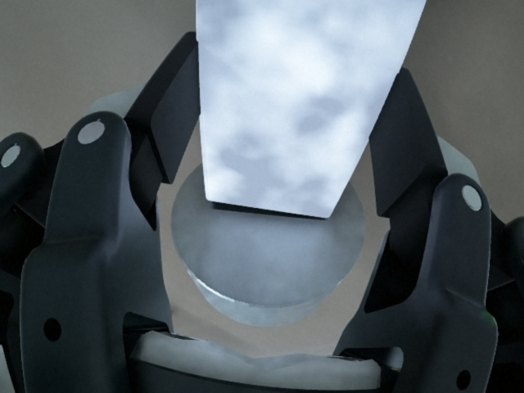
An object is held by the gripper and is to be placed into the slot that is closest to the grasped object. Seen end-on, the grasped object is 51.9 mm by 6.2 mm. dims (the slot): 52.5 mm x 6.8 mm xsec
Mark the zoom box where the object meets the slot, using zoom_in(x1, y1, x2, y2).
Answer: zoom_in(80, 0, 400, 320)
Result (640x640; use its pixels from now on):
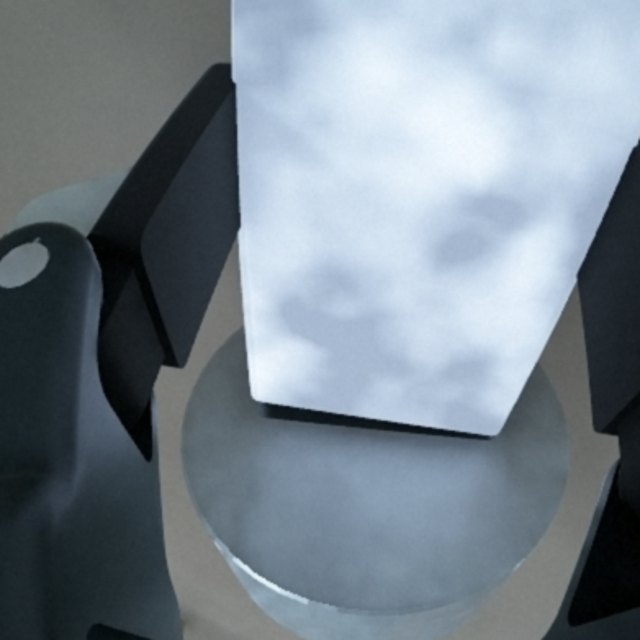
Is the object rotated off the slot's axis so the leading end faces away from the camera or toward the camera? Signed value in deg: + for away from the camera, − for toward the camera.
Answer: -1
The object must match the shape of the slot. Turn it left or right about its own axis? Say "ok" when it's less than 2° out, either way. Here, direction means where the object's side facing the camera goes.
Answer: ok
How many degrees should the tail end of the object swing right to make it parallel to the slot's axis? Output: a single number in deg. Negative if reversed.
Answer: -5
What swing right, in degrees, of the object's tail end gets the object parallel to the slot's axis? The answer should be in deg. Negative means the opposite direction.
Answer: -5
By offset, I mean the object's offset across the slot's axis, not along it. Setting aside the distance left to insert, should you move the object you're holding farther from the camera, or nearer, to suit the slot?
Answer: Farther
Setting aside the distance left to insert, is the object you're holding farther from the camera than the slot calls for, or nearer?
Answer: Nearer
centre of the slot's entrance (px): x=377, y=416
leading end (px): x=376, y=410
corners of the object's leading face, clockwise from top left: x=256, y=381, x=497, y=417, x=498, y=440, x=249, y=403
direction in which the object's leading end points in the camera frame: [-0.10, 0.61, 0.79]
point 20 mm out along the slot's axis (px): x=380, y=355
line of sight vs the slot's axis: 34°
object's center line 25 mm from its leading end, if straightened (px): x=381, y=326
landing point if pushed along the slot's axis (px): x=375, y=423
